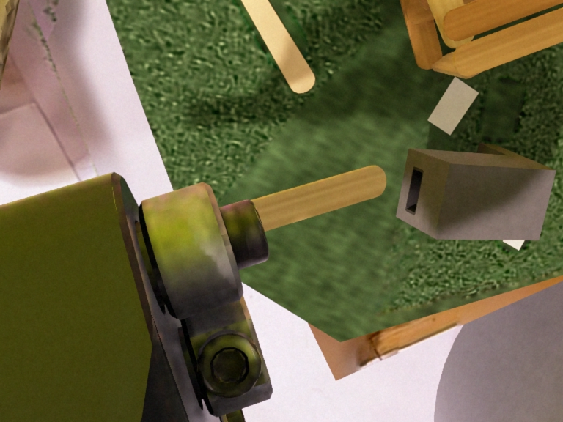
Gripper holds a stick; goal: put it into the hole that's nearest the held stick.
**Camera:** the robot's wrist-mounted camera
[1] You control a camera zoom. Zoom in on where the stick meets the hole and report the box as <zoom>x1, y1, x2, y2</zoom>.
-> <zoom>270, 90, 470, 290</zoom>
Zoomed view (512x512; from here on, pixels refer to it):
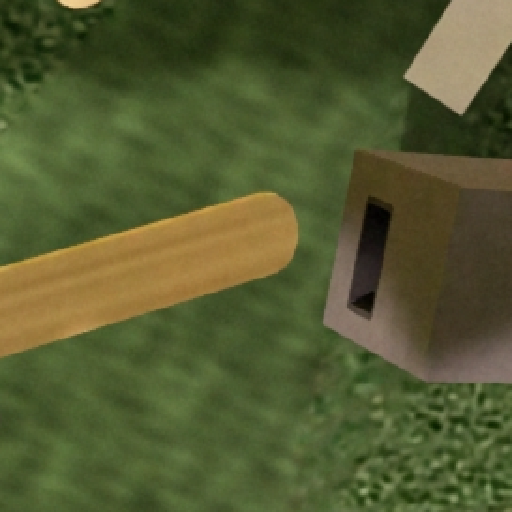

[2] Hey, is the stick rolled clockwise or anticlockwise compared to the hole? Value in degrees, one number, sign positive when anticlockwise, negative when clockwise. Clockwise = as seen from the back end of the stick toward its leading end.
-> 4

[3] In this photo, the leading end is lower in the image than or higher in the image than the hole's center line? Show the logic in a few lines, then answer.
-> Leading end at [295, 224], hole at [369, 257]
Gap along the axis ≈ 13.2 mm
Pushed straight in, it lands at [389, 229]
Its miss has a component of 29.2 px toward the top of the picture
Scale that way ≈ 8.26 px/mm
Offset = 29.2 / 8.26 = 3.5 mm
Answer: Higher

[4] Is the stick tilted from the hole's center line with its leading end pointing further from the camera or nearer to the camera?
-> Nearer

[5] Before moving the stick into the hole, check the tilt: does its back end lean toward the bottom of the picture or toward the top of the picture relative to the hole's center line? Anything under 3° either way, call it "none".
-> Down

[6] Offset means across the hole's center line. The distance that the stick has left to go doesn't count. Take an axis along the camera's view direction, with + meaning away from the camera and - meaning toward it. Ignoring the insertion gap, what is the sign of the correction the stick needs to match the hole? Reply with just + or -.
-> +

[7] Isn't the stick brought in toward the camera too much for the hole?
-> Yes
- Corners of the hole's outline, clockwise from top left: [367, 201], [391, 211], [371, 314], [348, 302]
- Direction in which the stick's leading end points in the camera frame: [0.90, -0.27, 0.33]
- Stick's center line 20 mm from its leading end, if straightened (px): [142, 216]
